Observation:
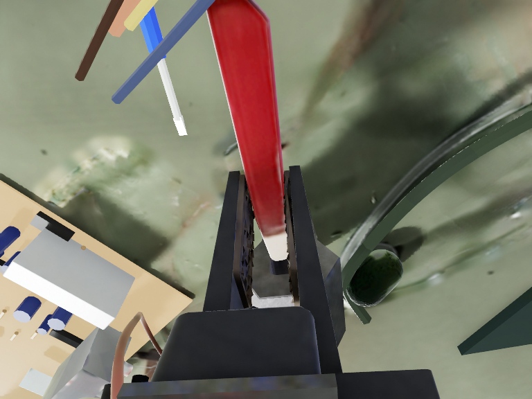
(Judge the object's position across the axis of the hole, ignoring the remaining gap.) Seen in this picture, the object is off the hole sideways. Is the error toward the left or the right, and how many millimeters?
Toward the left, 2.3 mm
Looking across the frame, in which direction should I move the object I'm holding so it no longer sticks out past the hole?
To the right.
